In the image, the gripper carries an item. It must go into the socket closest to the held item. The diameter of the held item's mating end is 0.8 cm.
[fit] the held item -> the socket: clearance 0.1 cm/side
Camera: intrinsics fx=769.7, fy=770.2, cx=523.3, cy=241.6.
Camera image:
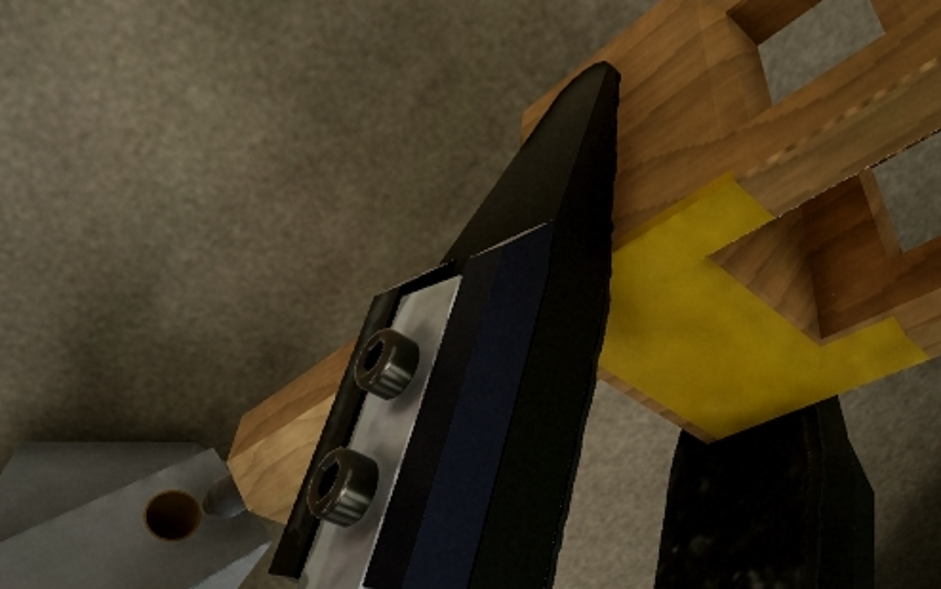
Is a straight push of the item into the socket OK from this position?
Not yet. Tilt the item's back end 13.8° to the left and 6.9° further from the camera, pivoting on its leading end. Shift the item 6 mm to the left and 4 mm nearer to the camera. Then slide it straight in.
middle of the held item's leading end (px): (211, 505)
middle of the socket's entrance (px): (173, 515)
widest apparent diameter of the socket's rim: 53 px
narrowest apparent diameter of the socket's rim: 47 px
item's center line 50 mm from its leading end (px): (346, 427)
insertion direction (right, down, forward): [-0.52, 0.67, 0.53]
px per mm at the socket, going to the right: 5.1
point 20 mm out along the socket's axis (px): (203, 464)
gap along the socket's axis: 2 mm
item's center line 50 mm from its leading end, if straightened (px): (301, 364)
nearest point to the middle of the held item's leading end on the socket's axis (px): (176, 509)
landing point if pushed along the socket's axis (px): (208, 511)
